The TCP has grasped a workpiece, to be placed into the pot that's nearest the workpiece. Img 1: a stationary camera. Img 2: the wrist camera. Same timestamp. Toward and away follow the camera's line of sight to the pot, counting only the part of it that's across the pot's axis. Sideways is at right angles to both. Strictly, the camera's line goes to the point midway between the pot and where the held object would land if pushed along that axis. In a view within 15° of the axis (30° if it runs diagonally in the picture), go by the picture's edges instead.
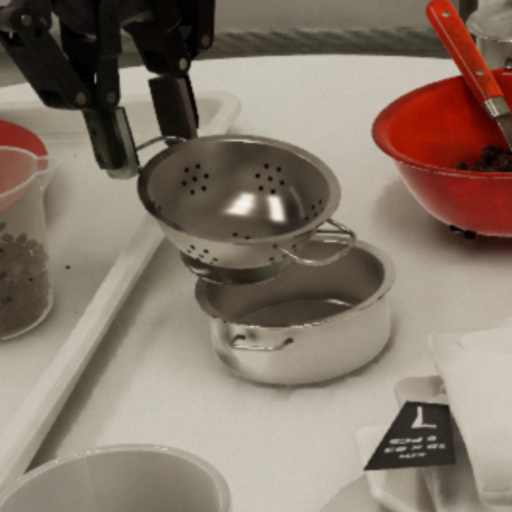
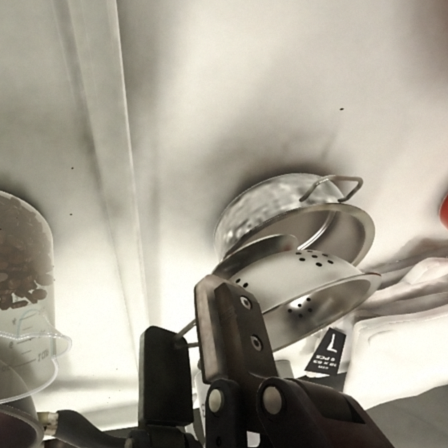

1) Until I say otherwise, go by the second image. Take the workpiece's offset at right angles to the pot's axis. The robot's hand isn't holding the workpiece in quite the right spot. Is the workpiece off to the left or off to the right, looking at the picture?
It's off to the left.
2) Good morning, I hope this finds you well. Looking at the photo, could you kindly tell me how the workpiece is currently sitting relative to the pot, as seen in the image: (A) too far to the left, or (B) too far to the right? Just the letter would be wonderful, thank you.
A
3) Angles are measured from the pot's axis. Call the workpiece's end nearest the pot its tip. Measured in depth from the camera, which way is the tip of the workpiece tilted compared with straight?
Toward the camera
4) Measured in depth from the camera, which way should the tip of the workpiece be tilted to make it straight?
Away from the camera
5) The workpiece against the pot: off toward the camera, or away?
toward the camera
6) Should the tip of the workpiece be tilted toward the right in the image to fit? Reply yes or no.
yes
